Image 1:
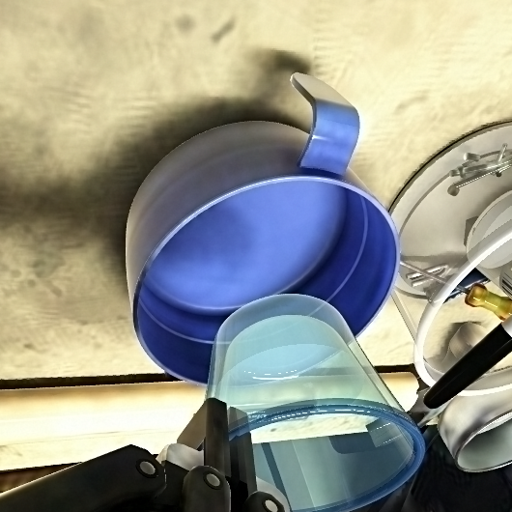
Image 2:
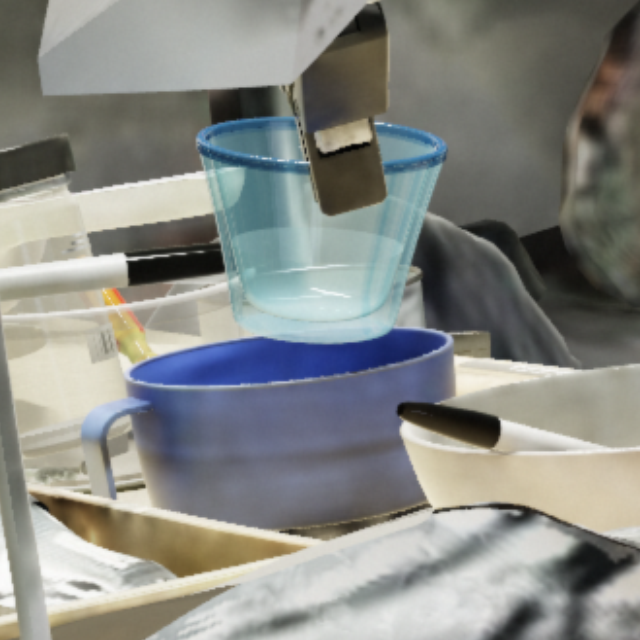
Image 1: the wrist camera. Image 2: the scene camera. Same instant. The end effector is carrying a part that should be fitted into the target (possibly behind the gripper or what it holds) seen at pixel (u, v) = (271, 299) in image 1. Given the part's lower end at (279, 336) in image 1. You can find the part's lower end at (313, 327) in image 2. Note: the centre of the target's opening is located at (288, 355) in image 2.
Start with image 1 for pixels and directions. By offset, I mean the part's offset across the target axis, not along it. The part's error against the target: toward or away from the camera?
Away
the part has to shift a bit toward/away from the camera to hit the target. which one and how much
toward, 14.1 mm
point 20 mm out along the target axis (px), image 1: (287, 336)
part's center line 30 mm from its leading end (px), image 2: (317, 236)
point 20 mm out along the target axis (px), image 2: (281, 294)
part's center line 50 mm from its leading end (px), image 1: (300, 445)
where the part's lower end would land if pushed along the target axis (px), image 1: (273, 324)
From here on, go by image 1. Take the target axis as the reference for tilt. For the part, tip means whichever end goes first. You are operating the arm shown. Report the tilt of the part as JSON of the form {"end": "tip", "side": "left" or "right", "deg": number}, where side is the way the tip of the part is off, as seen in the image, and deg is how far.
{"end": "tip", "side": "right", "deg": 9}
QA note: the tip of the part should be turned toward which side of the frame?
Left
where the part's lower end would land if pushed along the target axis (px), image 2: (316, 347)
